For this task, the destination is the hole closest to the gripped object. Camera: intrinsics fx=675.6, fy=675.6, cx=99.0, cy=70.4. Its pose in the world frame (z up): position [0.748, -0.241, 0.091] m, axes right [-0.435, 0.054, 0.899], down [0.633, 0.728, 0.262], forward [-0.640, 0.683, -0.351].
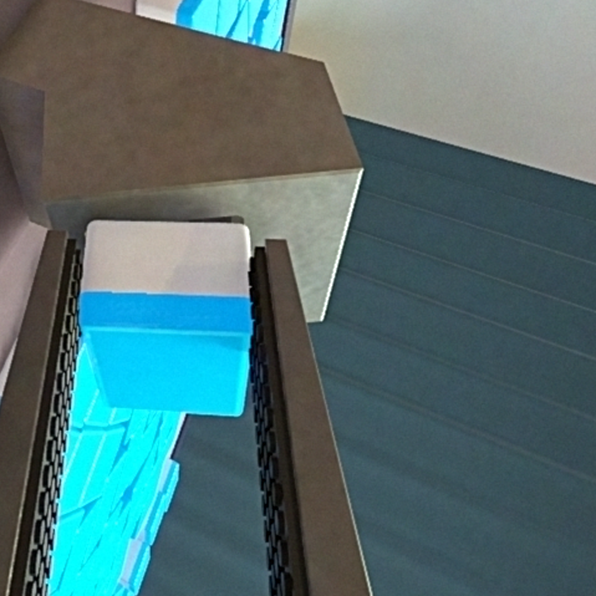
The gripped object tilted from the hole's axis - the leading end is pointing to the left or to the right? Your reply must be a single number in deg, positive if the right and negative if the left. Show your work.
Leading end at [170, 274]
20 mm back along its center line: [168, 354]
If it were straight, that would be at [178, 354]
The difference has a component of 10.1 px to the left
At about 4.3 px/mm, that's 10.1 / 4.3 = 2.3 mm
Its back end leans asin(2.3 / 20) = 7° that way, so its leading end points to the right
Final answer: 7
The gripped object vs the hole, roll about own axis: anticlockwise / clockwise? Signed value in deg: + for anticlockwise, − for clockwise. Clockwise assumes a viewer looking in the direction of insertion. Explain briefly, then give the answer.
Across its leading end, its midline runs from [98, 272] to [243, 277]
Matched to the hole, that would run from [98, 273] to [243, 276]
So it's rolled about 1° clockwise
Final answer: -1
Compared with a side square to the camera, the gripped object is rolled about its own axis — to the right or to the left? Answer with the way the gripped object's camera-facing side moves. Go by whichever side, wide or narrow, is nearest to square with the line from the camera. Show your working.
Across its leading end, its midline runs from [98, 272] to [243, 277]
Square to the camera, that would run from [98, 271] to [243, 278]
So it's rolled about 2° to the left
Final answer: Left
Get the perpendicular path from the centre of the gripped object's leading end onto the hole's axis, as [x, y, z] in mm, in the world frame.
[-0.3, 5.7, 0.0]
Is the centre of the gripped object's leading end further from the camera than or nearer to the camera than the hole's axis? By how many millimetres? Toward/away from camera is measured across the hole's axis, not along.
5.7 mm nearer
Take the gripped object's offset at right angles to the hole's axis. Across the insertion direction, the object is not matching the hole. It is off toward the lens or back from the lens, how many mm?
Toward the lens, 5.7 mm.
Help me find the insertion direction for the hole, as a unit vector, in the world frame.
[-0.89, -0.04, -0.46]
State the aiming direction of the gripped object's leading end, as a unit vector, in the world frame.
[-0.94, -0.04, -0.35]
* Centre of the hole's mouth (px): [168, 275]
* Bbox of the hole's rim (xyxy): [83, 214, 244, 323]
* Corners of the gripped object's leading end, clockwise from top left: [86, 218], [249, 221], [239, 322], [108, 316]
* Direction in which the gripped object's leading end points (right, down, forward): [0.09, -0.72, 0.69]
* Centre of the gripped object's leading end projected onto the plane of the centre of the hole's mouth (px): [168, 264]
